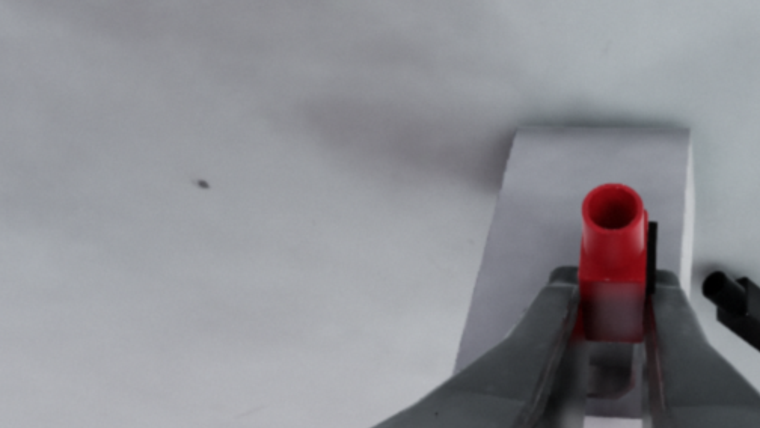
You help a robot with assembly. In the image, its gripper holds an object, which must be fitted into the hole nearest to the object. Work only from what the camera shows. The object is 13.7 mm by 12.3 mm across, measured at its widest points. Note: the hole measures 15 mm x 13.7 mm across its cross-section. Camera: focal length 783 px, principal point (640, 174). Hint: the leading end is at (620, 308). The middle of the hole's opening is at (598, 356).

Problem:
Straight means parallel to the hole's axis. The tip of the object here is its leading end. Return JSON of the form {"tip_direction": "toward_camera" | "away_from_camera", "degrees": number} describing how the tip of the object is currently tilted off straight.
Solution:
{"tip_direction": "away_from_camera", "degrees": 5}
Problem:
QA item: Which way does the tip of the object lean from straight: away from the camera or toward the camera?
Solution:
The tip leans 5° away from the camera.
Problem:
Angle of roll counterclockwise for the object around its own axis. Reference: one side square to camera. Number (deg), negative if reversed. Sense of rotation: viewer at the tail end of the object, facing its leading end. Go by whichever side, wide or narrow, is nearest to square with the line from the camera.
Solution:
-5
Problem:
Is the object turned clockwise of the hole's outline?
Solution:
No.
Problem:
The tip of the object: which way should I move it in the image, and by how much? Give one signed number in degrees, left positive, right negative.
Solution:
-4°
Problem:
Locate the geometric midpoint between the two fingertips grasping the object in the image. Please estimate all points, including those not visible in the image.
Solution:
(621, 256)
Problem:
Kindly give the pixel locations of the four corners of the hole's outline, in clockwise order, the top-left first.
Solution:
(569, 321), (636, 323), (628, 394), (557, 391)
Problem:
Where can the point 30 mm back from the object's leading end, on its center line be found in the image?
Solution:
(618, 219)
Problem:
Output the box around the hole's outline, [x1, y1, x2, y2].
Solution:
[557, 321, 636, 394]
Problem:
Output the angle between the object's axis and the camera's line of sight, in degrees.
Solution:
26 degrees
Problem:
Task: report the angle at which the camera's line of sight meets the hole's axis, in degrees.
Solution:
28 degrees
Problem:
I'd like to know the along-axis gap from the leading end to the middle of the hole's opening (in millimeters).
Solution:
15.3 mm
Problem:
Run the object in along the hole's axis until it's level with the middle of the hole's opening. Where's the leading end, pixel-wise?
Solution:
(629, 347)
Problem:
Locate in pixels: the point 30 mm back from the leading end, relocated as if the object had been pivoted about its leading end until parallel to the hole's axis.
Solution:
(600, 208)
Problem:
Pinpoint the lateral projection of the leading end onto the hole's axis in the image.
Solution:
(587, 318)
